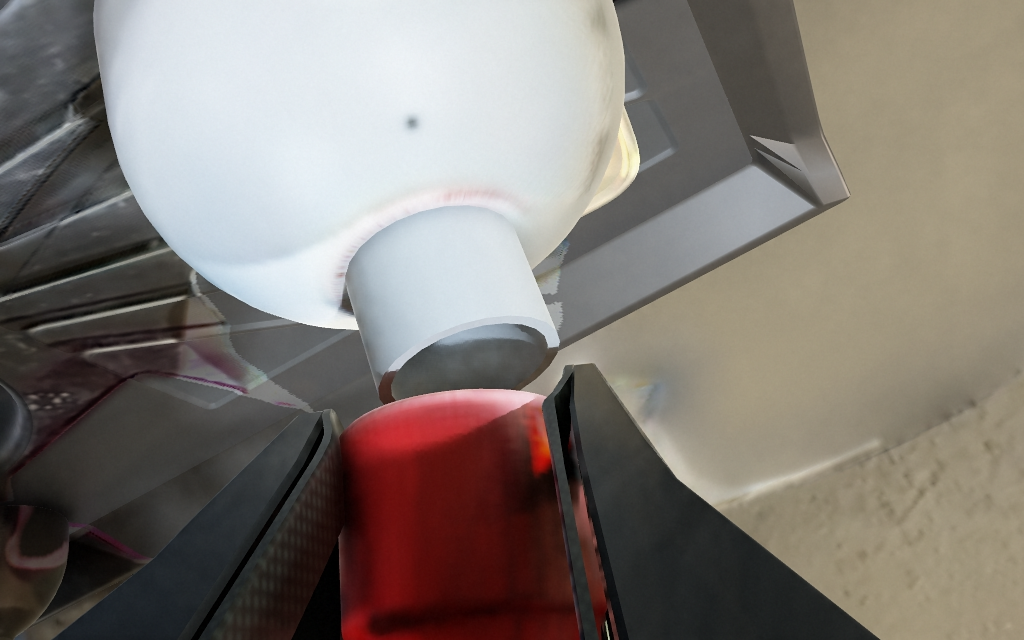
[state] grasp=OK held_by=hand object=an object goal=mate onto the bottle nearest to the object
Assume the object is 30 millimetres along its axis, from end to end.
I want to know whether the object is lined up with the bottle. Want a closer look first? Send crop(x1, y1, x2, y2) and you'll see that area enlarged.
crop(200, 200, 640, 640)
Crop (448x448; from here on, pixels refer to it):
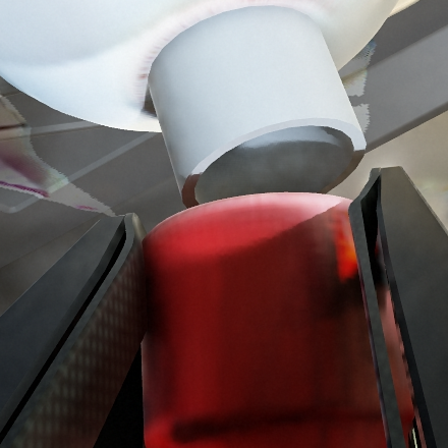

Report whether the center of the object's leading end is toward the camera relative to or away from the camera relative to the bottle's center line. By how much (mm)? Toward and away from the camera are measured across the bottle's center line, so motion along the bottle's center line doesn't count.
0.6 mm toward

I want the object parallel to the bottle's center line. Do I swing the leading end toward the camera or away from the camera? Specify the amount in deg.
4° away

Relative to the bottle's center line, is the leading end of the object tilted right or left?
right

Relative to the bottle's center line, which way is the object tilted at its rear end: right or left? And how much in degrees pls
13° left

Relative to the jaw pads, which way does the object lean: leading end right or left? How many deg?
0°
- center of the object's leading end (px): (264, 234)
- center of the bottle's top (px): (275, 173)
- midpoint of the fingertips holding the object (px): (270, 248)
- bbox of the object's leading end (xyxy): [138, 186, 387, 272]
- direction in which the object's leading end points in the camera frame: [-0.11, -0.90, 0.43]
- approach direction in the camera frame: [-0.32, -0.82, 0.48]
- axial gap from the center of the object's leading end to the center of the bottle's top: 7.1 mm
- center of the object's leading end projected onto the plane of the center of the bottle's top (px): (246, 180)
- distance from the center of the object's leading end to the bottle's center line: 3.5 mm
